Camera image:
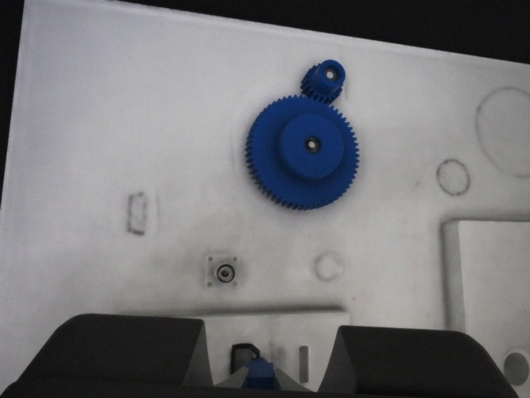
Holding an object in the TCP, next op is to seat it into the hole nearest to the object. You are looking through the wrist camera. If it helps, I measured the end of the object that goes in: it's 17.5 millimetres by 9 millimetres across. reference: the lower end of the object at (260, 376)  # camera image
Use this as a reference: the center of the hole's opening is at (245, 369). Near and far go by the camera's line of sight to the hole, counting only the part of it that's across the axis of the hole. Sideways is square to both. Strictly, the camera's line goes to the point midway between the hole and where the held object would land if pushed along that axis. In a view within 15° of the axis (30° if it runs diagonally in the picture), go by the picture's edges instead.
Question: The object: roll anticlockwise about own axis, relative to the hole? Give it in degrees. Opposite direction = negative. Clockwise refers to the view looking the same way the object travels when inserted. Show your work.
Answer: Across its leading end, its midline runs from (250, 377) to (270, 376)
Matched to the hole, that would run from (250, 376) to (270, 377)
So it's rolled about 1° anticlockwise
Answer: 1

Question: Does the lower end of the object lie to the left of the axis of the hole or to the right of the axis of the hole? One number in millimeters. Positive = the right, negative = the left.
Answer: 4.1

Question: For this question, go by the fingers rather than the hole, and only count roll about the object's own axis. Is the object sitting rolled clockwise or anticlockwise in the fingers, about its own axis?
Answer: Anticlockwise

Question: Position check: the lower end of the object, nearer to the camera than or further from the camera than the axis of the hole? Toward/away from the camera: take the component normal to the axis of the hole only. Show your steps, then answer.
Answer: Leading end at (260, 376), hole at (245, 369)
Gap along the axis ≈ 2.5 mm
Pushed straight in, it lands at (259, 375)
Its miss has a component of 12.6 px further from the camera
Scale that way ≈ 2.12 px/mm
Offset = 12.6 / 2.12 = 5.9 mm
Answer: Further

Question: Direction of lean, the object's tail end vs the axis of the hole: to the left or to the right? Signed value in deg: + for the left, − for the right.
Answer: 13

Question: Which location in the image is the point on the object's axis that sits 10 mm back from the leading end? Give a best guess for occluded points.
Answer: (260, 386)

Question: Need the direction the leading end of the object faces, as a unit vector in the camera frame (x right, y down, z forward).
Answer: [0.00, 0.07, 1.00]

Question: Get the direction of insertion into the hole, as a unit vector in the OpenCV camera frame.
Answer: [-0.23, 0.14, 0.96]

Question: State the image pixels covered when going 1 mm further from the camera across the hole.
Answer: 2.1

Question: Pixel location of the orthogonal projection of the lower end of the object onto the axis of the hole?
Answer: (246, 371)
